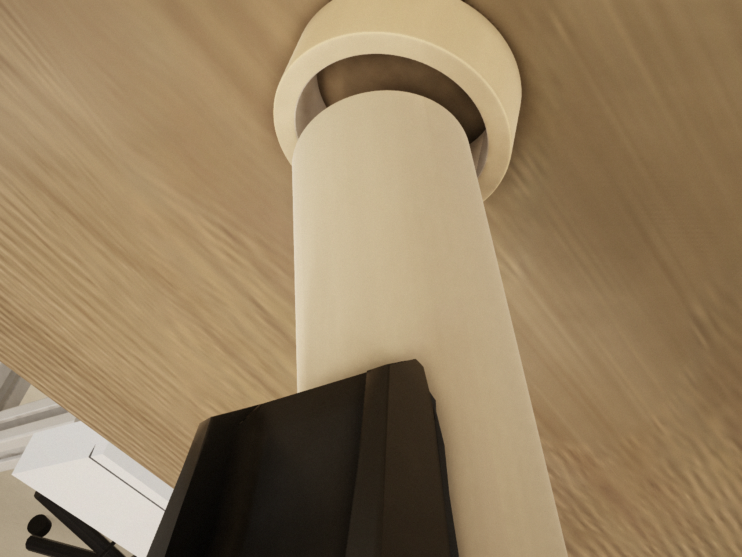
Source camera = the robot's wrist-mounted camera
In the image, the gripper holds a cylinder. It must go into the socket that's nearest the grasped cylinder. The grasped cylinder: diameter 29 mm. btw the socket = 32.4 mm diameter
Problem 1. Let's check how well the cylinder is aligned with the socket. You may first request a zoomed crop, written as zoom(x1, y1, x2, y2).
zoom(180, 40, 580, 440)
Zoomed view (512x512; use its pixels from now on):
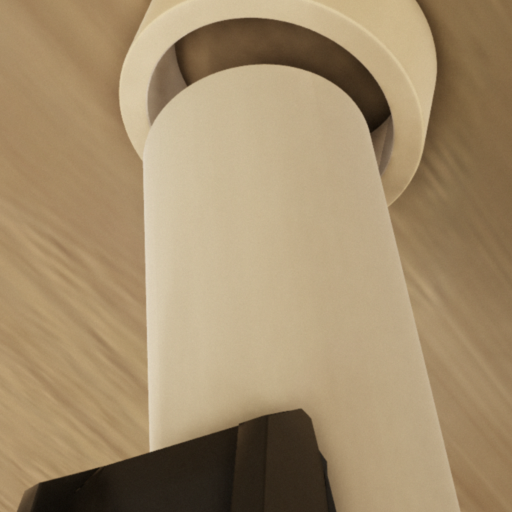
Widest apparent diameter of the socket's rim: 250 px
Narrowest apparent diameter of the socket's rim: 190 px
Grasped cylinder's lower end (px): (257, 159)
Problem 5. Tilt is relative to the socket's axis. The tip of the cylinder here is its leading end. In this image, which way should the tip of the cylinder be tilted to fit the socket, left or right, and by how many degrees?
Right, 15.8 degrees
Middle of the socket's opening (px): (267, 126)
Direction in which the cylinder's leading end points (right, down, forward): [-0.07, -0.72, 0.69]
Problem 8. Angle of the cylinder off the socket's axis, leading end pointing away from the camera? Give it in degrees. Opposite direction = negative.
6.3
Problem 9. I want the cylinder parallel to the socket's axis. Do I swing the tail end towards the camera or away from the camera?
Away
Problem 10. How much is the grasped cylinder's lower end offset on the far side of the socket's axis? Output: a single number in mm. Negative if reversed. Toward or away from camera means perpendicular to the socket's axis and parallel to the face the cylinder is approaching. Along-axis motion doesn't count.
0.0
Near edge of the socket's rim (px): (299, 26)
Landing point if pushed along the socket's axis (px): (267, 126)
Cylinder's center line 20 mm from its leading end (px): (271, 269)
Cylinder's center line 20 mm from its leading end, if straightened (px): (221, 272)
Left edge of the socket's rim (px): (147, 87)
